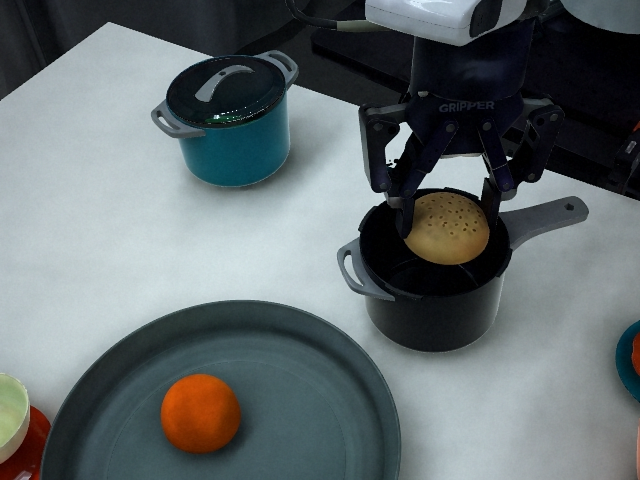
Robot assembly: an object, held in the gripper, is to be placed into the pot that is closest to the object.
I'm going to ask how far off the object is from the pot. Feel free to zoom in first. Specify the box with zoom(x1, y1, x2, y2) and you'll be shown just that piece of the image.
zoom(270, 40, 580, 350)
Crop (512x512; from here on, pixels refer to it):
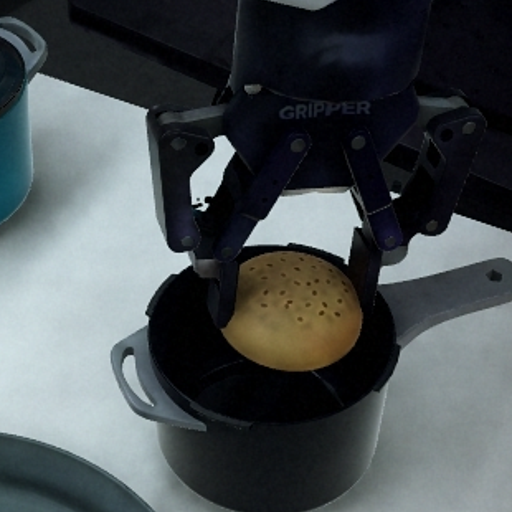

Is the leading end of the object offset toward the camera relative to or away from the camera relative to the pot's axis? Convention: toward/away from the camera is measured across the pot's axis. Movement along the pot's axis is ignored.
away

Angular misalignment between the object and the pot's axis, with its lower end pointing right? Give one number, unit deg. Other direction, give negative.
-5

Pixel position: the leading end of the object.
(288,317)

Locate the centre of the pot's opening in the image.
(270,330)

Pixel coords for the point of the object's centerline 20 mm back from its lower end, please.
(294,287)

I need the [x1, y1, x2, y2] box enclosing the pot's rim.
[151, 247, 392, 423]

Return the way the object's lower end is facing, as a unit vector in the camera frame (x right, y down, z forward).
[-0.03, 0.68, 0.73]

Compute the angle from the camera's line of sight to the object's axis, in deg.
45 degrees

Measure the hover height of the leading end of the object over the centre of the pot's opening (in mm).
4 mm

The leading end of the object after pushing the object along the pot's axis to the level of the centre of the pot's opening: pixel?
(288,323)
